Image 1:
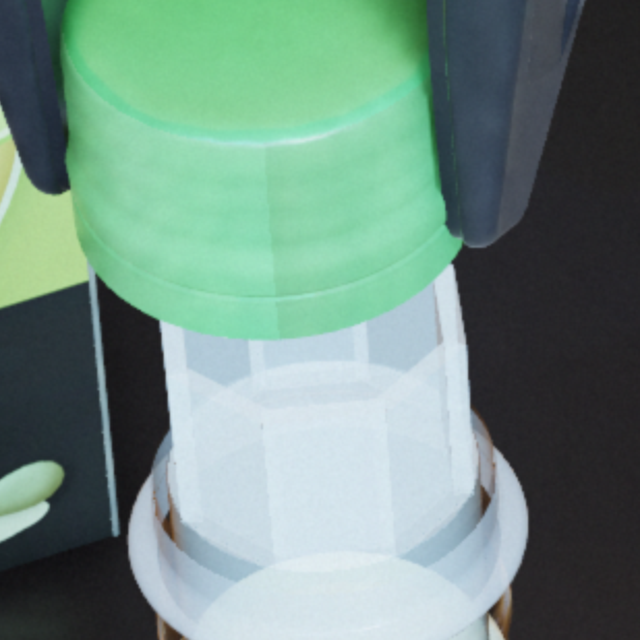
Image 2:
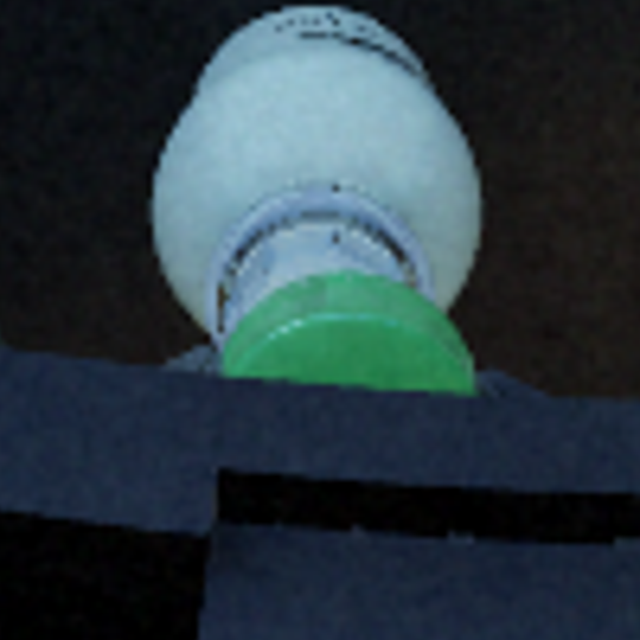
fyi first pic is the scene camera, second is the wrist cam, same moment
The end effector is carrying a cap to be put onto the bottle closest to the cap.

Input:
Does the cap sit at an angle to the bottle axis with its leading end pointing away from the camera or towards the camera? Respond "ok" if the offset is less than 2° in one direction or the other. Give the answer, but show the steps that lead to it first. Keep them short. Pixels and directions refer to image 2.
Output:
If it were straight, the cap would be seen about 18° from end-on
It's seen about 15° from end-on
Its back end leans 18 - 15 = 3° towards the camera, so its leading end points away from the camera
Final answer: away
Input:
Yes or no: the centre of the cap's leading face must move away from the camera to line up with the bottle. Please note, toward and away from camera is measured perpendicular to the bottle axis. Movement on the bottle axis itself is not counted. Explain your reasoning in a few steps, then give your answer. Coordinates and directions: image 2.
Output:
Image 2: leading end at (345, 393), bottle at (321, 344)
Image 1: leading end at (274, 202), bottle at (310, 319)
Let g be the gap along the axis, d the offset away from image 2's camera, and s the offset to the right in image 2
s ≈ 2.1 mm
In image 2 it looks 5.1 mm out along the axis: 0.28 g + 0.96 d - 0.02 s = 5.1
In image 1 it looks 7.7 mm out along the axis: 0.75 g + 0.65 d + 0.09 s = 7.7
Solving: g = 7.2 mm, d = 3.3 mm
Final answer: no
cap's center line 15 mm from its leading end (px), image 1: (261, 25)
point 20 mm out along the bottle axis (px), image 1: (290, 77)
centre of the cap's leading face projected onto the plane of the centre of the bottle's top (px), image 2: (343, 372)
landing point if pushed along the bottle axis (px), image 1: (282, 285)
